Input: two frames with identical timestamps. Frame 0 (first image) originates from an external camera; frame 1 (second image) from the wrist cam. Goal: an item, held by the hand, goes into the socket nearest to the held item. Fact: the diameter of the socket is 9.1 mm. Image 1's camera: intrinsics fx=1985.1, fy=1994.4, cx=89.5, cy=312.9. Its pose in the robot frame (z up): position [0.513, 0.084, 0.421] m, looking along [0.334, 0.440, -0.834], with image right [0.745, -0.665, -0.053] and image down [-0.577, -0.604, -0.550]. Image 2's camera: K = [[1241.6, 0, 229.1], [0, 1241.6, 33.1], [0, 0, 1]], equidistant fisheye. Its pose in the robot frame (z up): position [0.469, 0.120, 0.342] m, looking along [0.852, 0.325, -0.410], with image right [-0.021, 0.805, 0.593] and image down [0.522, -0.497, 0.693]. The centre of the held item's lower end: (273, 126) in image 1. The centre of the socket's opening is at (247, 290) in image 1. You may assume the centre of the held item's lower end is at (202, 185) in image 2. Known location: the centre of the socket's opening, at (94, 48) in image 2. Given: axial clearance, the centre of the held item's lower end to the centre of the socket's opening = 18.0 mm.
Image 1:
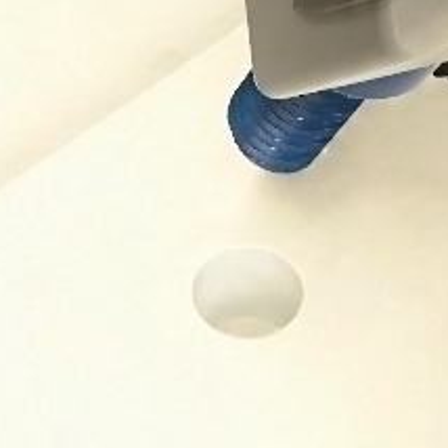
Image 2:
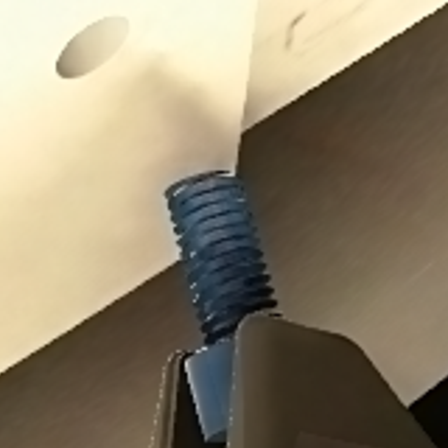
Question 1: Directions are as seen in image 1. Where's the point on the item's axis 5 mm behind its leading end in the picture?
(296, 97)
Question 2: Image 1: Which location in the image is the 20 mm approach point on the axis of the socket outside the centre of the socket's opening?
(250, 142)
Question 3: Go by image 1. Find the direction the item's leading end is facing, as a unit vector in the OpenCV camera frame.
[-0.26, 0.35, 0.90]
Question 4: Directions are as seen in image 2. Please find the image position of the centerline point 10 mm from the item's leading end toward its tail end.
(228, 277)
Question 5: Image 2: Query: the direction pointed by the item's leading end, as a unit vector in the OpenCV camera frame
[-0.26, -0.87, 0.42]
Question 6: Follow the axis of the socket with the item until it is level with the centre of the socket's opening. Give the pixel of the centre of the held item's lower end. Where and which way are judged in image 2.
(104, 60)
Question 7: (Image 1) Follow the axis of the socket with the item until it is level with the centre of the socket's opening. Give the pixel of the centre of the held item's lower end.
(268, 260)
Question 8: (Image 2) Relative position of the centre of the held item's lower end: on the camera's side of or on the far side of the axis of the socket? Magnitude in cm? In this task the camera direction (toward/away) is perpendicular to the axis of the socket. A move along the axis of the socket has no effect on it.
Far side, 0.36 cm
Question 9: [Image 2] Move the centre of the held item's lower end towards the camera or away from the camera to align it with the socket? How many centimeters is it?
Towards, 0.36 cm
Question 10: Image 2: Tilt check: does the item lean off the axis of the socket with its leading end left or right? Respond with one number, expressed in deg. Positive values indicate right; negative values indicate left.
22
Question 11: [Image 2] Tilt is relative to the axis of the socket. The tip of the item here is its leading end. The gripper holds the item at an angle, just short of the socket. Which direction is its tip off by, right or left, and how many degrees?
Right, 22 degrees
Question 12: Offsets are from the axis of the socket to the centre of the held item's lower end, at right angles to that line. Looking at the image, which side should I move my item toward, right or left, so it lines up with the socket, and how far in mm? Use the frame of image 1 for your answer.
Left, 1.7 mm
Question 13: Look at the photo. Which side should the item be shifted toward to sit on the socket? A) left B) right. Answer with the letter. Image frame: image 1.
A
